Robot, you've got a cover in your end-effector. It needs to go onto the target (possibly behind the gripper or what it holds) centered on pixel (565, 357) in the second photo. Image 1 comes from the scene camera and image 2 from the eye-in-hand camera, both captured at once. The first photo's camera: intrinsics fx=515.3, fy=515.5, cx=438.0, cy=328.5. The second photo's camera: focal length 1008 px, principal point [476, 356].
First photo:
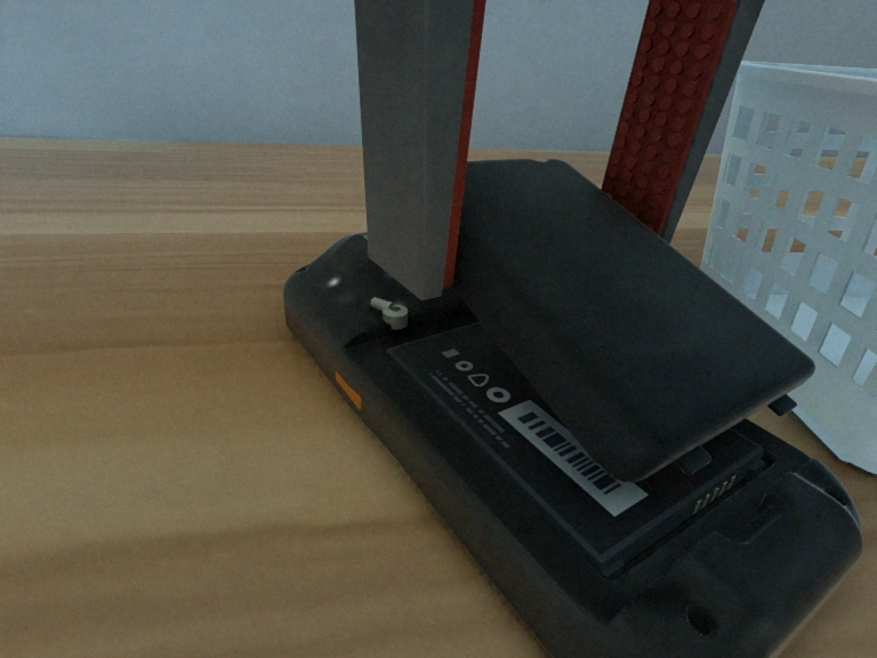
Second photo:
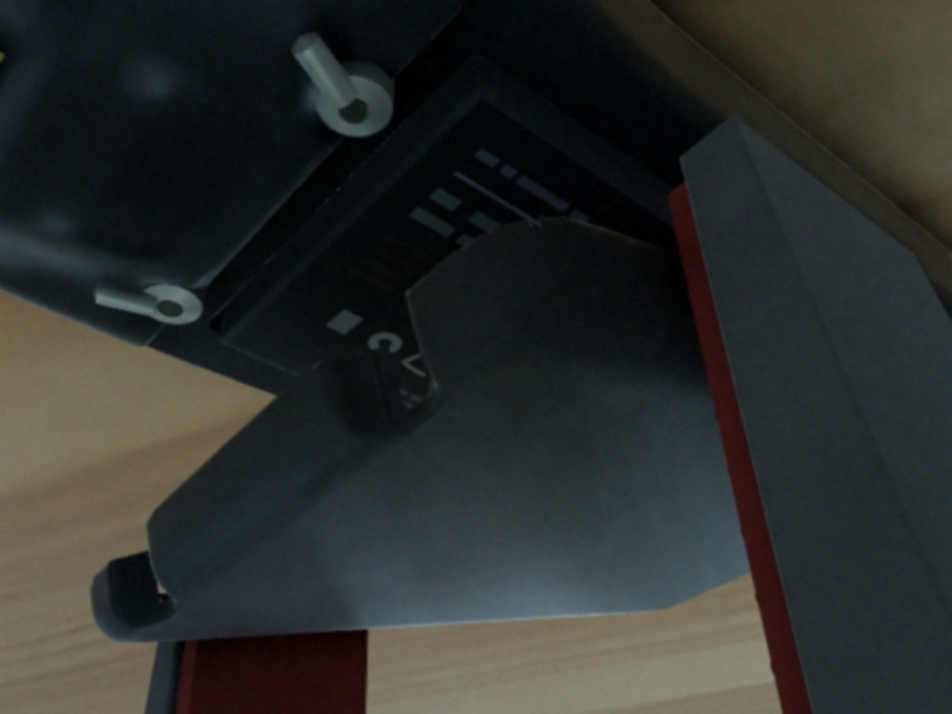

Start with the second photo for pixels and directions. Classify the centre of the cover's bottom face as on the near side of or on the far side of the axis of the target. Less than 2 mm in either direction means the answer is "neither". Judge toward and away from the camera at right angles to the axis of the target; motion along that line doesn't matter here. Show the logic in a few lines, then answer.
The second photo: leading end at [598, 477], target at [565, 357]
The first photo: leading end at [584, 283], target at [556, 393]
Let g be the gap along the axis, d the offset away from the second photo's camera, and s the offset to the right in the second photo
s ≈ 2.7 mm
In the second photo it looks 13.0 mm out along the axis: 0.8 g + 0.6 d - 0.01 s = 13.0
In the first photo it looks 26.0 mm out along the axis: 0.81 g - 0.57 d + 0.09 s = 26.0
Solving: g = 24.3 mm, d = -10.7 mm
=> Near side
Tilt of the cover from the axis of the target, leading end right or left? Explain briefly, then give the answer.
Leading end at [598, 477]
10 mm back along its center line: [629, 566]
If it were straight, that would be at [606, 563]
The difference has a component of 22.6 px right
At about 9.91 px/mm, that's 22.6 / 9.91 = 2.3 mm
Its rear end leans asin(2.3 / 10) = 13° that way, so its leading end points left
=> Left
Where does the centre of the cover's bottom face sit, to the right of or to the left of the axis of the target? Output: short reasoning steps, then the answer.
Leading end at [598, 477], target at [565, 357]
Gap along the axis ≈ 24.2 mm
Pushed straight on, it lands at [583, 303]
Its miss has a component of 21.9 px right
Scale that way ≈ 8.0 px/mm
Offset = 21.9 / 8.0 = 2.7 mm
=> Right
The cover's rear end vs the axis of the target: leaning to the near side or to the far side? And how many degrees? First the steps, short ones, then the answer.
If it were straight, the cover would be seen about 60° from end-on
It's seen about 72° from end-on
Its rear end leans 72 - 60 = 12° to the far side, so its leading end points to the near side
=> Far side, 12°
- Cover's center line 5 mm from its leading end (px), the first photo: [594, 266]
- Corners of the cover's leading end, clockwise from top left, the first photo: [369, 186], [560, 172], [823, 390], [634, 511]
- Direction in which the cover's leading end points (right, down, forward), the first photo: [-0.25, 0.70, 0.67]
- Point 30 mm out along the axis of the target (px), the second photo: [581, 571]
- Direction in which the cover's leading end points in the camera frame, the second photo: [-0.26, -0.86, 0.45]
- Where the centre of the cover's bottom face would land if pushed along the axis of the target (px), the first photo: [565, 369]
